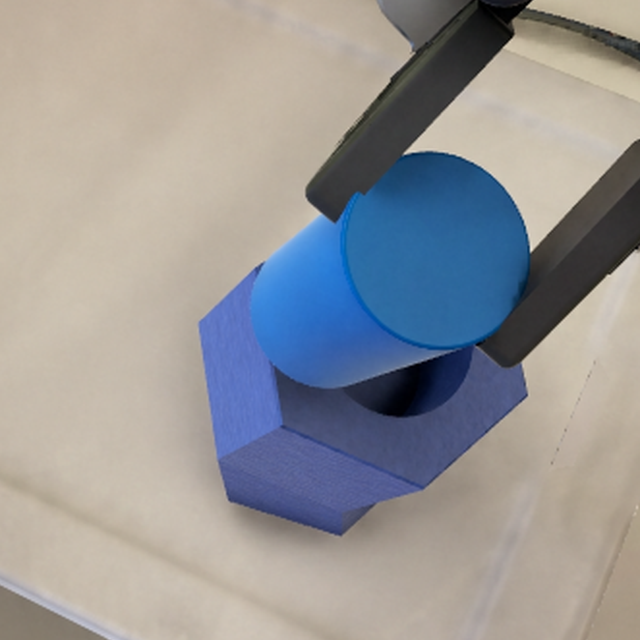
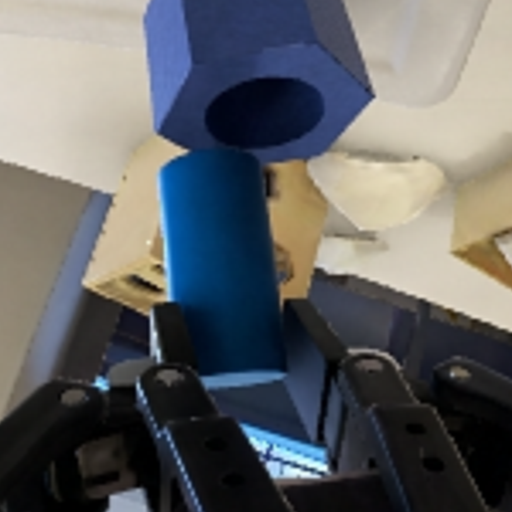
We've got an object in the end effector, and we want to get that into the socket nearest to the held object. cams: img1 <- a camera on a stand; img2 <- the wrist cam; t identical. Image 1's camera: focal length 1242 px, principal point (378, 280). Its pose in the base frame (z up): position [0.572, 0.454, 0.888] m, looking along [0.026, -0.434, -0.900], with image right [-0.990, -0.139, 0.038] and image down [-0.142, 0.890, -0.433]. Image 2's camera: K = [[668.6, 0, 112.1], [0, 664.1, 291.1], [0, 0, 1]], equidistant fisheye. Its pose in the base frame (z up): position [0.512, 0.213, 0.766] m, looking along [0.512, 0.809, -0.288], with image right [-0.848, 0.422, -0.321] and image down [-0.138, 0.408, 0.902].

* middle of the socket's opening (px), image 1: (396, 333)
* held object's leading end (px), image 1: (325, 310)
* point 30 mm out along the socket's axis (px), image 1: (460, 295)
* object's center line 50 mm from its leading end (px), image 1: (417, 260)
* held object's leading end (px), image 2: (210, 171)
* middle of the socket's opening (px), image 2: (265, 115)
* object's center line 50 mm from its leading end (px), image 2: (228, 346)
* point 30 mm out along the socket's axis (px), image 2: (282, 209)
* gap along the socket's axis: 11.3 mm
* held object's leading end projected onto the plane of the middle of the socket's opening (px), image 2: (205, 138)
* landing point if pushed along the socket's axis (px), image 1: (306, 324)
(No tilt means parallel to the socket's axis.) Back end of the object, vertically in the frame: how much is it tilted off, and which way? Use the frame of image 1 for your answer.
5.5°, down
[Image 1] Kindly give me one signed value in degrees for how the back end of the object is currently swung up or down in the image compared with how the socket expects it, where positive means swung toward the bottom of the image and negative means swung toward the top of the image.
+5.5°
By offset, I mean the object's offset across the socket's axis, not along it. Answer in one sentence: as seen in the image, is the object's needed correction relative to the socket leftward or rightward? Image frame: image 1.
Its needed correction is rightward.
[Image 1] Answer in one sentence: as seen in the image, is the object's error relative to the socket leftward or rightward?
Its error is leftward.
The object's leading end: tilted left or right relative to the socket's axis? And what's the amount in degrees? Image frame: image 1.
right, 3.1°
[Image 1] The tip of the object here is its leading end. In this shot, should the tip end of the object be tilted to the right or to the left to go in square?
It should be tilted to the left.
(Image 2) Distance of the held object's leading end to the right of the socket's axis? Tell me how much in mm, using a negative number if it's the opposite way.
-17.8
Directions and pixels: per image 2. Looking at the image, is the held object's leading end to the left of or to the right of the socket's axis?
left
